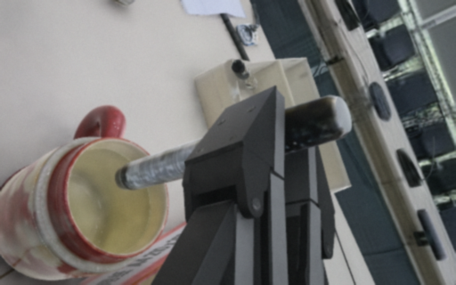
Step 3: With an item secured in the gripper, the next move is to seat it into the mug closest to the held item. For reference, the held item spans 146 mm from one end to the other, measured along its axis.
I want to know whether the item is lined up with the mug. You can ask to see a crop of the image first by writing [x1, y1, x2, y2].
[0, 55, 230, 285]
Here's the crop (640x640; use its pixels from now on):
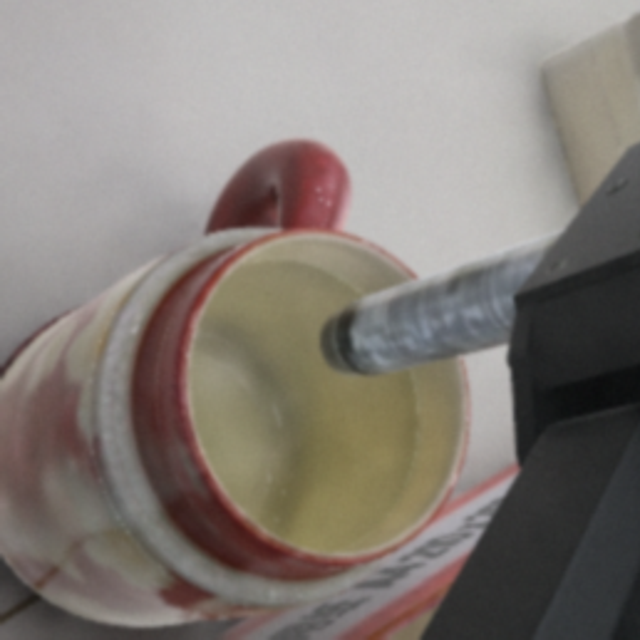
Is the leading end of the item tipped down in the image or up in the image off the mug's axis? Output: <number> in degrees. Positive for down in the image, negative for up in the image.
-4
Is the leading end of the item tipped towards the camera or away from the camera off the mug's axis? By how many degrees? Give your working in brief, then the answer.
Leading end at (347, 344)
50 mm back along its center line: (485, 303)
If it were straight, that would be at (497, 281)
The difference has a component of 17.5 px towards the camera
At about 3.46 px/mm, that's 17.5 / 3.46 = 5.1 mm
Its rear end leans asin(5.1 / 50) = 6° that way, so its leading end points away from the camera
Final answer: 6° away
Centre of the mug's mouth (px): (345, 387)
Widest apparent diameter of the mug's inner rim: 321 px
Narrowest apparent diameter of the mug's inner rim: 268 px
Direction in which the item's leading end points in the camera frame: [-0.74, 0.23, 0.63]
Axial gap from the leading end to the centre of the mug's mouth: 4.2 mm
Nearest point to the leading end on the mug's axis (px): (356, 383)
